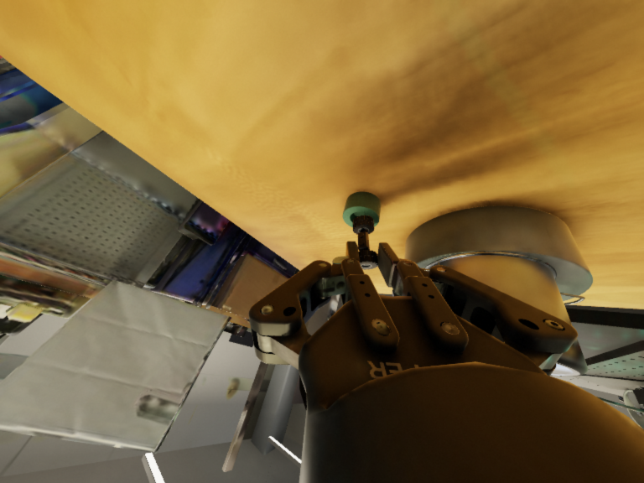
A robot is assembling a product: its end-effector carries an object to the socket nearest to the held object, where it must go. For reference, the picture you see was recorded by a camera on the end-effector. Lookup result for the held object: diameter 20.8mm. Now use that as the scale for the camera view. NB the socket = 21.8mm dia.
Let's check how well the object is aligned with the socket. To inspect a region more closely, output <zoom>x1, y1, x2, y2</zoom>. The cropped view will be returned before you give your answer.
<zoom>310, 190, 410, 290</zoom>
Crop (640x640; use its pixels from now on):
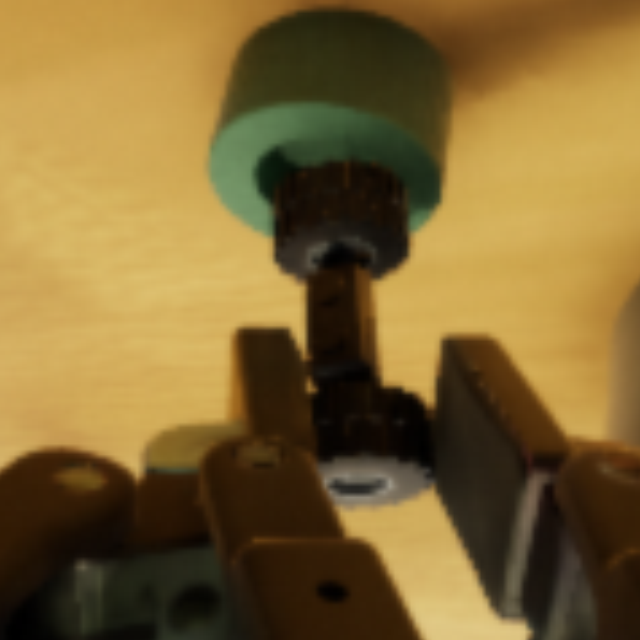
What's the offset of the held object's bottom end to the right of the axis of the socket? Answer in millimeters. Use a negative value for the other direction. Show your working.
Leading end at (337, 195), socket at (321, 183)
Gap along the axis ≈ 3.6 mm
Pushed straight in, it lands at (340, 177)
Its miss has a component of 18.1 px right
Scale that way ≈ 6.36 px/mm
Offset = 18.1 / 6.36 = 2.8 mm
So: +2.8
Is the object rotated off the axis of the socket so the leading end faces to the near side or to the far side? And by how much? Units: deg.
3° to the near side
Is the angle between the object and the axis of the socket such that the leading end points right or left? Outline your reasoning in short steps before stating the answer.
Leading end at (337, 195)
30 mm back along its center line: (349, 365)
If it were straight, that would be at (307, 356)
The difference has a component of 43.5 px right
At about 7.03 px/mm, that's 43.5 / 7.03 = 6.2 mm
Its back end leans asin(6.2 / 30) = 12° that way, so its leading end points left
So: Left
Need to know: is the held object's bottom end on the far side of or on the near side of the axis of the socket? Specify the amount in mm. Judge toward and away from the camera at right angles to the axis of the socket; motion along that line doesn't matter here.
2.2 mm to the near side
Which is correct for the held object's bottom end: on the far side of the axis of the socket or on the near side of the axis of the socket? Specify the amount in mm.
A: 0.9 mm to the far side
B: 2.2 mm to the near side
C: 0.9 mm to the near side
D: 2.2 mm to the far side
B
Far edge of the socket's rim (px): (314, 223)
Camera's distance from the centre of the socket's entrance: 19.9 cm
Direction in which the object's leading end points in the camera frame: [0.05, -0.88, 0.48]
